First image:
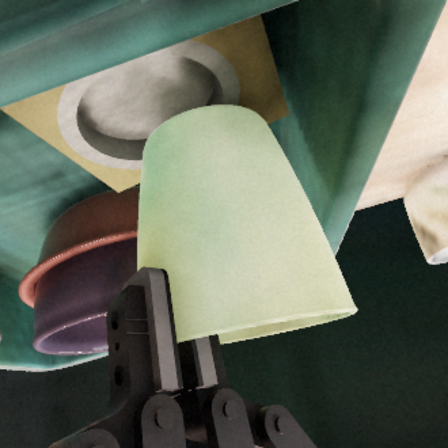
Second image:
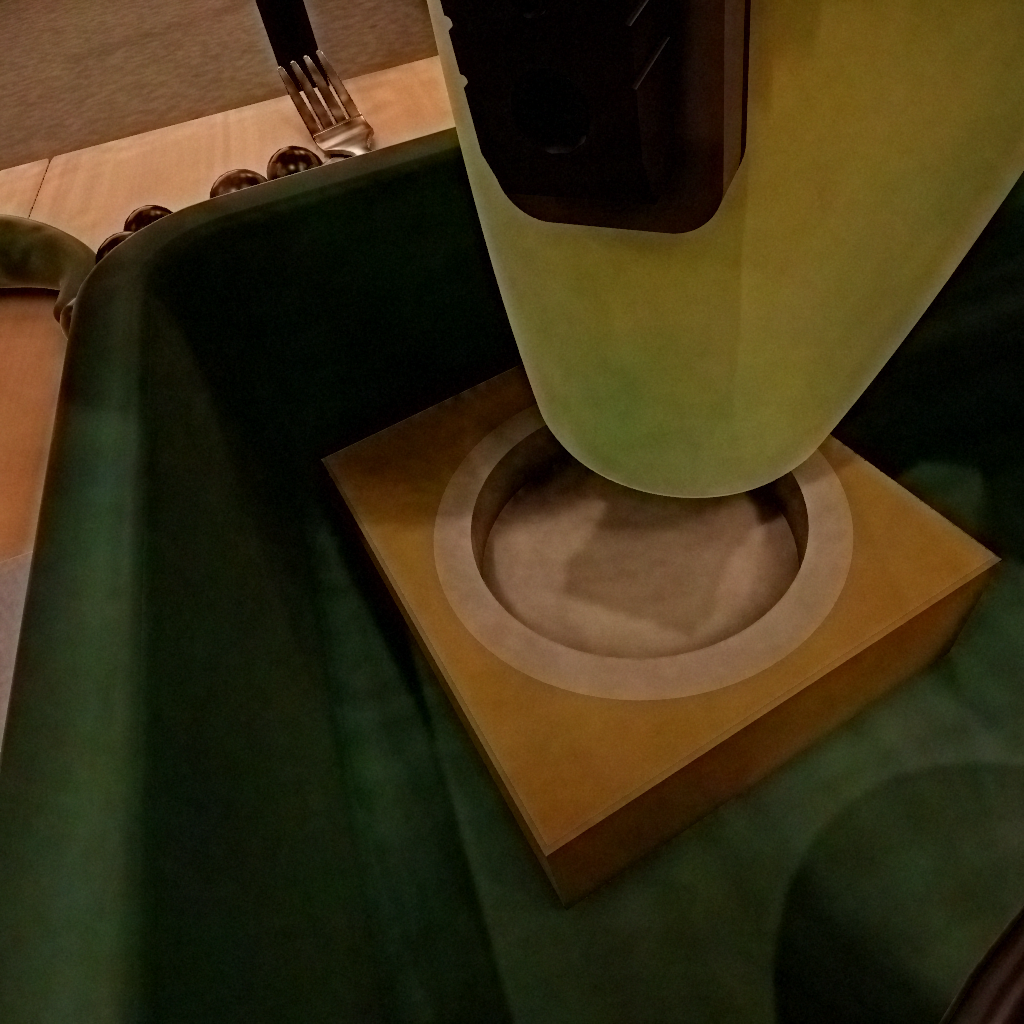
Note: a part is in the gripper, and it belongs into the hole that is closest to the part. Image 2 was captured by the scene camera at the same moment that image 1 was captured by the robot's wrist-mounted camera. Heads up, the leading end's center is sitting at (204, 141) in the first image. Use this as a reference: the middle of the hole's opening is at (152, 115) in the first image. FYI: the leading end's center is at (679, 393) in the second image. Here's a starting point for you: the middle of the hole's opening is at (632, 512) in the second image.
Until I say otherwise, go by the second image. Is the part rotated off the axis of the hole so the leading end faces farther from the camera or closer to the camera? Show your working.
If it were straight, the part would be seen about 49° from end-on
It's seen about 47° from end-on
Its tail end leans 49 - 47 = 2° closer to the camera, so its leading end points farther from the camera
=> farther
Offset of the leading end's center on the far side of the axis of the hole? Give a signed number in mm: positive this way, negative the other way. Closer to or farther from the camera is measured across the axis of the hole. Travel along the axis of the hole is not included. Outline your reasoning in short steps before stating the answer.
The second image: leading end at (679, 393), hole at (632, 512)
The first image: leading end at (204, 141), hole at (152, 115)
Let g be the gap along the axis, d the offset away from the second image's camera, and s the offset to the right in the second image
s ≈ 8.5 mm
In the second image it looks 22.0 mm out along the axis: 0.65 g + 0.76 d - 0.04 s = 22.0
In the first image it looks 19.0 mm across the axis (right is positive): 0.95 d - 0.31 s = 19.0
Solving: g = 7.7 mm, d = 22.8 mm
=> 22.8
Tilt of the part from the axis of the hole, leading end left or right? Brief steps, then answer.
Leading end at (679, 393)
30 mm back along its center line: (703, 251)
If it were straight, that would be at (682, 247)
The difference has a component of 20.3 px right
At about 6.56 px/mm, that's 20.3 / 6.56 = 3.1 mm
Its tail end leans asin(3.1 / 30) = 6° that way, so its leading end points left
=> left
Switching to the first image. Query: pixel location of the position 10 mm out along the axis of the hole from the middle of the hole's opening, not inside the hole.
(157, 135)
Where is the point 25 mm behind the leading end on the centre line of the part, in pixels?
(216, 194)
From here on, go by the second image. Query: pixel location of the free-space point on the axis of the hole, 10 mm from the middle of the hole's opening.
(631, 473)
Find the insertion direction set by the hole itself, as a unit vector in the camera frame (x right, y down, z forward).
[0.15, 0.65, 0.75]
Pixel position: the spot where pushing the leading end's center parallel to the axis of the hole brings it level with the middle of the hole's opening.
(678, 423)
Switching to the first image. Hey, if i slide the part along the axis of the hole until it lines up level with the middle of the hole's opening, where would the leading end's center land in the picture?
(200, 127)
